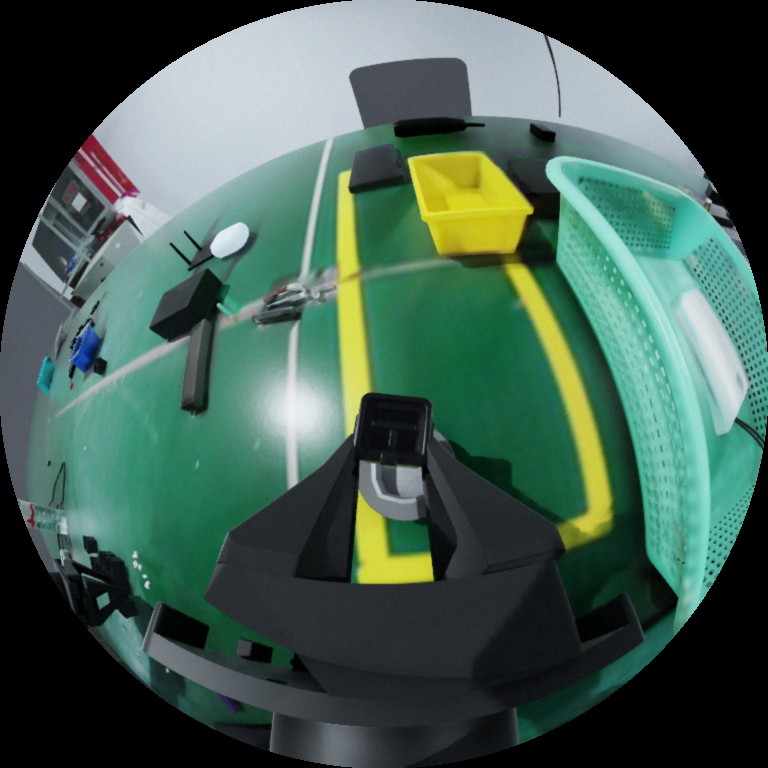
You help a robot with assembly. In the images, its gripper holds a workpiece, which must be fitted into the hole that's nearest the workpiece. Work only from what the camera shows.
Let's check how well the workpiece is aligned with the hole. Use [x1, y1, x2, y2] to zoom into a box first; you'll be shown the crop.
[320, 360, 490, 530]
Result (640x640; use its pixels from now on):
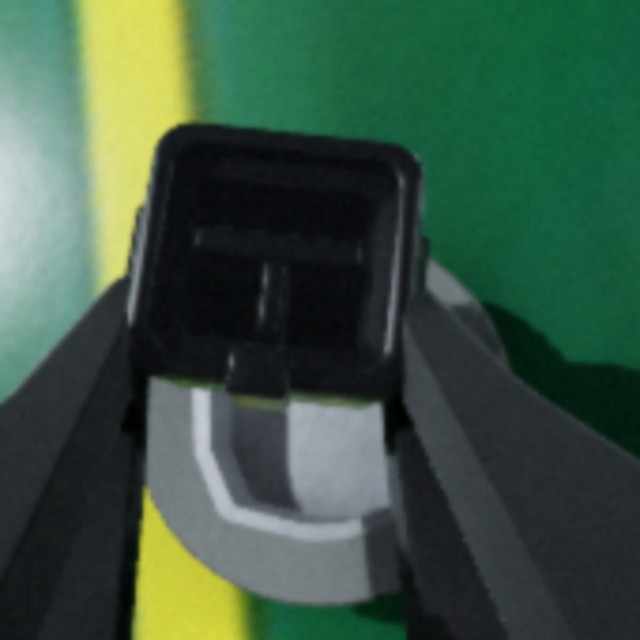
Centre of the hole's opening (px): [320, 416]
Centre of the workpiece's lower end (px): [281, 299]
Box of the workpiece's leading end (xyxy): [159, 191, 398, 412]
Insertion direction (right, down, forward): [0.20, 0.34, 0.92]
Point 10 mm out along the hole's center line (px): [311, 414]
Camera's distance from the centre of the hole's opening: 16.0 cm
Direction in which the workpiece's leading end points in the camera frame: [0.06, 0.40, 0.91]
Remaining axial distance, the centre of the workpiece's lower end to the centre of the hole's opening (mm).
Hard to tell when looking along the axis: roughly 27 to 44 mm. A side view would help.
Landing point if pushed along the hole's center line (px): [315, 329]
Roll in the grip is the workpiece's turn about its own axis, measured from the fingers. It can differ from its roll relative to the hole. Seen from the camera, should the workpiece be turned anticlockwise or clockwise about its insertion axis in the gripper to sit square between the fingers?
Anticlockwise
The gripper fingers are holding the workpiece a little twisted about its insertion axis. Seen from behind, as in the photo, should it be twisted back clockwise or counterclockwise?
Counterclockwise
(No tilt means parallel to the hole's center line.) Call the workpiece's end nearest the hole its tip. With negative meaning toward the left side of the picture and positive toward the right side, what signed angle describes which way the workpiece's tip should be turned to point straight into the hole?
+7.7°
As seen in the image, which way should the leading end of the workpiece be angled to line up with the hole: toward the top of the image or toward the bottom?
top
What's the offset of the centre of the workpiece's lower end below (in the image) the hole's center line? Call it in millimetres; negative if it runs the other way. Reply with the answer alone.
-14
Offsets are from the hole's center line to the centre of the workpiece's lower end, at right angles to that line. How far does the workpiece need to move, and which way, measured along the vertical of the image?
14 mm toward the bottom
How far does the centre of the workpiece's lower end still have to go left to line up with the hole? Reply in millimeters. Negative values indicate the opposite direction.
-1
